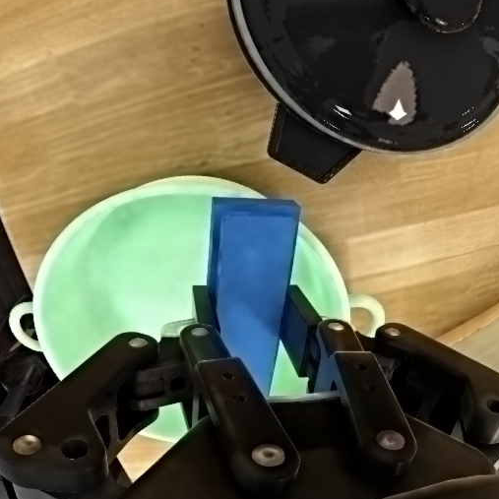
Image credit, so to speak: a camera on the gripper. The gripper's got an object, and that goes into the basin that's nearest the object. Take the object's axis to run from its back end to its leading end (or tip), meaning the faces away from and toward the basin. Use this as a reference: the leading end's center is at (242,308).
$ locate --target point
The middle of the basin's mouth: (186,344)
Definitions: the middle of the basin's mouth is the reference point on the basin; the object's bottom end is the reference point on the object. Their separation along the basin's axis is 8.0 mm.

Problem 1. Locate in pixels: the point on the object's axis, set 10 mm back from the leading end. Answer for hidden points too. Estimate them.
(246,321)
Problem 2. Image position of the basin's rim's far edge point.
(183,440)
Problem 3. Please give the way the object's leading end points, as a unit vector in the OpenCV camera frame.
[-0.01, -0.36, 0.93]
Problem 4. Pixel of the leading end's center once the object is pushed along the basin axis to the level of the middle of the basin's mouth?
(241,298)
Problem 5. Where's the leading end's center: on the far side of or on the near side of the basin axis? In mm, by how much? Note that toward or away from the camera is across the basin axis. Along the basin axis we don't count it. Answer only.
Near side, 27.1 mm
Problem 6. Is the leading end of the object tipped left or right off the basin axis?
Left
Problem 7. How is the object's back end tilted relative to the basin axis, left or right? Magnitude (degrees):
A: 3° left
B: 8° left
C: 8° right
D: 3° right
C
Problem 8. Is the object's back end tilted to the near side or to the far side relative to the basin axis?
Near side
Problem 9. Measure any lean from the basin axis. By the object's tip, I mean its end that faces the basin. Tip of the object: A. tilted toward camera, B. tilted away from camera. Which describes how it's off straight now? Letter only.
B
